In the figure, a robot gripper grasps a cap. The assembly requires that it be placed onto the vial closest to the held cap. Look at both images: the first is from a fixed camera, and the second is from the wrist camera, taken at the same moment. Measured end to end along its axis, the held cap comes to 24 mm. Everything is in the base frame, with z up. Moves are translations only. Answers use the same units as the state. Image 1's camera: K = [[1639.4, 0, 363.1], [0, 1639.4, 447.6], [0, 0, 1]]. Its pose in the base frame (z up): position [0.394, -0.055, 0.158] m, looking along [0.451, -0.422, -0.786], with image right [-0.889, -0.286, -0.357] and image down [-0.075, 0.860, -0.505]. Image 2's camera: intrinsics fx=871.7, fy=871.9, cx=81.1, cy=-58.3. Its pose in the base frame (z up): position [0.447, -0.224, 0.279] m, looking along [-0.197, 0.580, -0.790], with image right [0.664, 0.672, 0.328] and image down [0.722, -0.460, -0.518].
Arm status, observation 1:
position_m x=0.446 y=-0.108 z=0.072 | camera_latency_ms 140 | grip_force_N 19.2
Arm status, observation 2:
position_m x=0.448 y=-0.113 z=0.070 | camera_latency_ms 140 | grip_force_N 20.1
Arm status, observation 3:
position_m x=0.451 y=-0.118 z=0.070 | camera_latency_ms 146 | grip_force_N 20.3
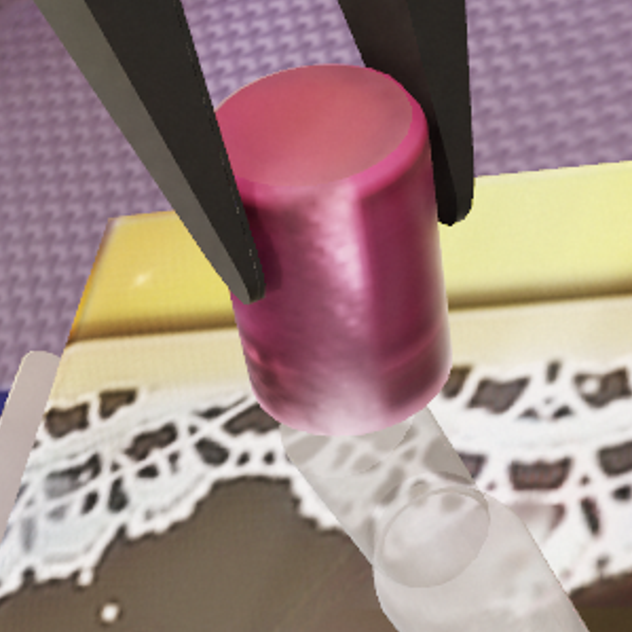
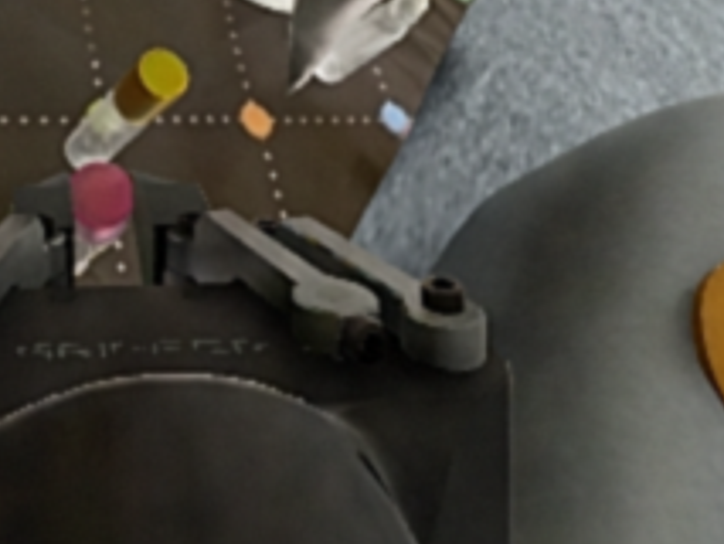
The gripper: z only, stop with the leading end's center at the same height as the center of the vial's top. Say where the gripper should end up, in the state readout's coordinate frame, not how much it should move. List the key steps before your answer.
Now at x=0.451 y=-0.118 z=0.070
Move by x=0.000 y=0.000 z=-0.006
x: 0.451 + 0.000 = 0.451
y: -0.118 + 0.000 = -0.118
z: 0.070 - 0.006 = 0.064
So: x=0.451 y=-0.118 z=0.064
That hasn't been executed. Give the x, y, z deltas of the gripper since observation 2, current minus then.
x=0.003 y=-0.005 z=0.000
